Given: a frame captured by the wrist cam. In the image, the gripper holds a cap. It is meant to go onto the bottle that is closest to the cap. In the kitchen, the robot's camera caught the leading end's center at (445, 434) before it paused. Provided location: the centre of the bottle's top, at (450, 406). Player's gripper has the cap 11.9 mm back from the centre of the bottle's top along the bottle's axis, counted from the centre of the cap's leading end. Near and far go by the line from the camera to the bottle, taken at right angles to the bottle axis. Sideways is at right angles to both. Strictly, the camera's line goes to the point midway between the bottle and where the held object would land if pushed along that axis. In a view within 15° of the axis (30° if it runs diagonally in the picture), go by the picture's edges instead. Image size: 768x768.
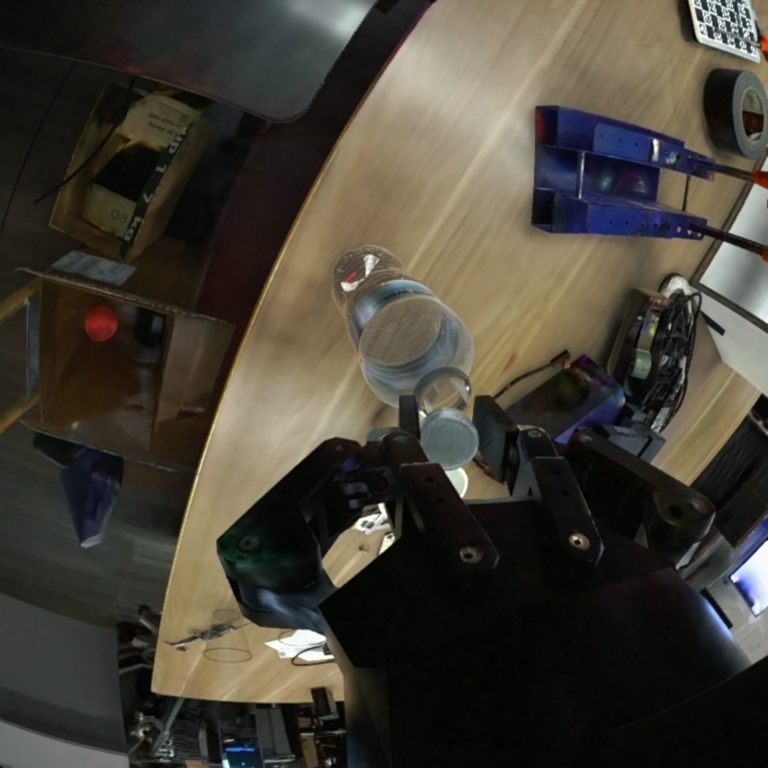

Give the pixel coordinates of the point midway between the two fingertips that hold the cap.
(444, 414)

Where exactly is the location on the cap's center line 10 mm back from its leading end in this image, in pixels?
(449, 445)

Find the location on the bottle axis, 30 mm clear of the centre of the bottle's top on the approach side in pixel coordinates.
(476, 450)

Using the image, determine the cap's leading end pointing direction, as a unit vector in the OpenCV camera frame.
[-0.05, -0.34, 0.94]

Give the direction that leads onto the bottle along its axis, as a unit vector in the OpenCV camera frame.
[-0.23, -0.55, 0.80]

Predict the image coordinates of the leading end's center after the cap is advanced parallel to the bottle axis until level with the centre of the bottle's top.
(436, 418)

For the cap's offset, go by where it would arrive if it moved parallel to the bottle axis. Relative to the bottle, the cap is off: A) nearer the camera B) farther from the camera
B

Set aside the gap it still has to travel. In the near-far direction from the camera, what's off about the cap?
It's too far from the camera.

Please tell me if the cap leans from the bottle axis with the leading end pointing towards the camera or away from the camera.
Away

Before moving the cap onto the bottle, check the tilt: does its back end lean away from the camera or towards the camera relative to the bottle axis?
Towards

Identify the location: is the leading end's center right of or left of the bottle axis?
Left

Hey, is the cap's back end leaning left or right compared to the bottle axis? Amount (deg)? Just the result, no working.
2° left

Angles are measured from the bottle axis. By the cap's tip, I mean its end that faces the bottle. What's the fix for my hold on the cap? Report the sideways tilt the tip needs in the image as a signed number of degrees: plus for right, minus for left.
-2°
